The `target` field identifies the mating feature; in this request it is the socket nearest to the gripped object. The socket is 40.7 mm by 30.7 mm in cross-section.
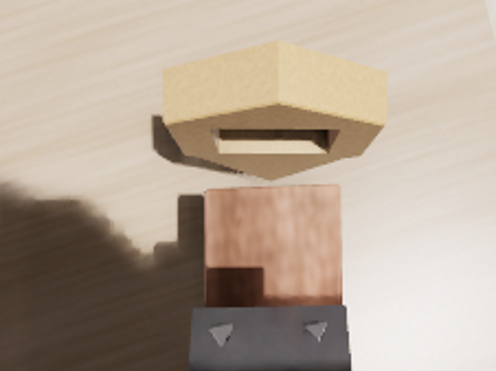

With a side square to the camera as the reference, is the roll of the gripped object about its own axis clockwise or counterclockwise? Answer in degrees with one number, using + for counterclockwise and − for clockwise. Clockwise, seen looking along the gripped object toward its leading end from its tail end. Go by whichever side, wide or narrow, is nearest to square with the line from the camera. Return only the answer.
6

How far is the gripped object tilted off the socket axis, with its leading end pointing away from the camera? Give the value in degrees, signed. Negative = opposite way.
6

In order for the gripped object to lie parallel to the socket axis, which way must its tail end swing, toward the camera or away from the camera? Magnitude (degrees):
6° away

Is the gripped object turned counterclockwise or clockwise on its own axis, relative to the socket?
Counterclockwise

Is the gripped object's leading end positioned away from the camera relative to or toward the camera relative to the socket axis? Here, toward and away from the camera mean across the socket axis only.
Toward

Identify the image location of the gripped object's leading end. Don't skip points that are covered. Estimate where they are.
[276, 199]

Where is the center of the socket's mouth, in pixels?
[274, 142]

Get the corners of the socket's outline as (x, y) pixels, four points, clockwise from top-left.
[210, 128], [340, 129], [328, 153], [218, 153]

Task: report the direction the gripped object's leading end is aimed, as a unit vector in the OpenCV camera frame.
[-0.01, -1.00, 0.04]

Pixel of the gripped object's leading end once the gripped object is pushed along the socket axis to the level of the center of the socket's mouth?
[276, 131]
